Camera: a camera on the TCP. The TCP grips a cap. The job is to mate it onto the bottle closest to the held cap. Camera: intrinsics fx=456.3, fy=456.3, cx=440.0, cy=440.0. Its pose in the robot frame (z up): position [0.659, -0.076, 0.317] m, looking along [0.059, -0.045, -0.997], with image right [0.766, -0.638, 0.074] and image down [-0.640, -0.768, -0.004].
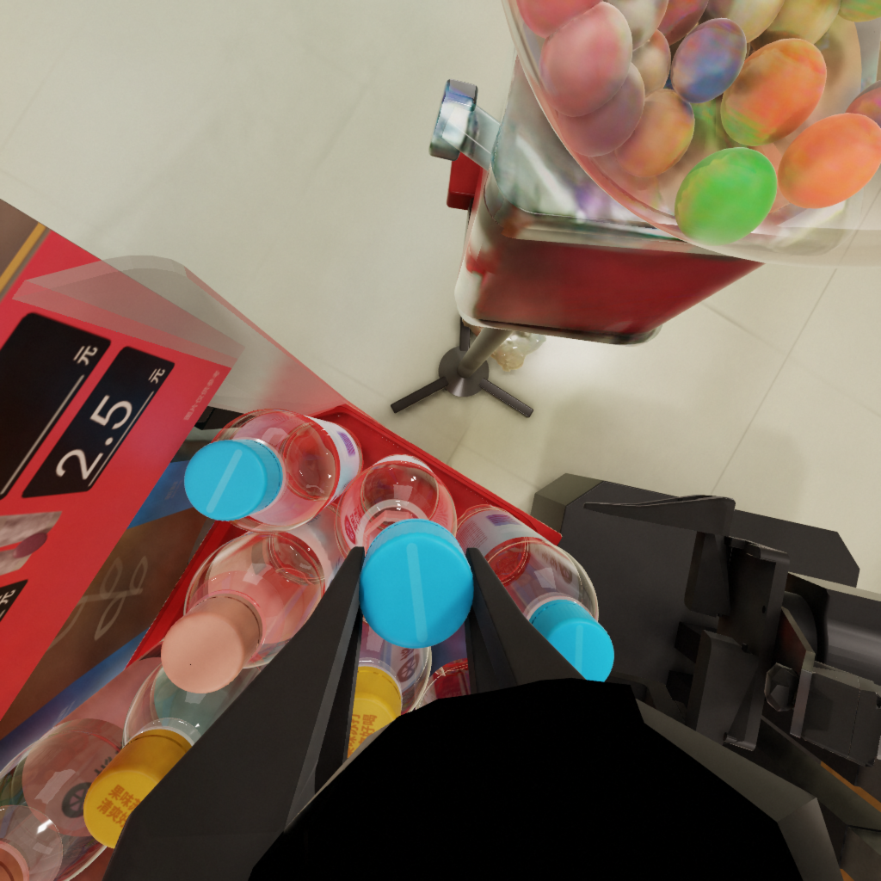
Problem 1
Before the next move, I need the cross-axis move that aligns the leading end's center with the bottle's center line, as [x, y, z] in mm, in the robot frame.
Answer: [-7.1, 2.9, 0.0]

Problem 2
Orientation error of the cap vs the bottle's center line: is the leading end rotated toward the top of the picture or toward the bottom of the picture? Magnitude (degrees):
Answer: 0°

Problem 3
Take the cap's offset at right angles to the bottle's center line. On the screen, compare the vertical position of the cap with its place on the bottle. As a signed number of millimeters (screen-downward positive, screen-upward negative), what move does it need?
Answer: +2 mm

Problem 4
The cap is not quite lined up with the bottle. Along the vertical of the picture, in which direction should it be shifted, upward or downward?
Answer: Downward

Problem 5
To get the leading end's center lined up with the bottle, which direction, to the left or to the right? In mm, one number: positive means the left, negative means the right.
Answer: 7

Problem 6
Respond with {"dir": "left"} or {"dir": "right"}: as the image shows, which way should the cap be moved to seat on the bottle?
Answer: {"dir": "left"}

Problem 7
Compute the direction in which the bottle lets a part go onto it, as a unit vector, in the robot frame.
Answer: [0.00, 0.00, -1.00]

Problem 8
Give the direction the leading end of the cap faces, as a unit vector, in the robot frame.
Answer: [-0.01, 0.00, -1.00]
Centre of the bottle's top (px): (393, 548)
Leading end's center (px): (414, 569)
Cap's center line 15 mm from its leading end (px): (416, 585)
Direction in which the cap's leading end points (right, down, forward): [-0.08, 0.01, 1.00]

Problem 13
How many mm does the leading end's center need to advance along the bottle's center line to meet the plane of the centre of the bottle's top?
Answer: Unclear when looking along the axis: about 29 to 48 mm. A side view would settle it.
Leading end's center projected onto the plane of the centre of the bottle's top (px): (413, 542)
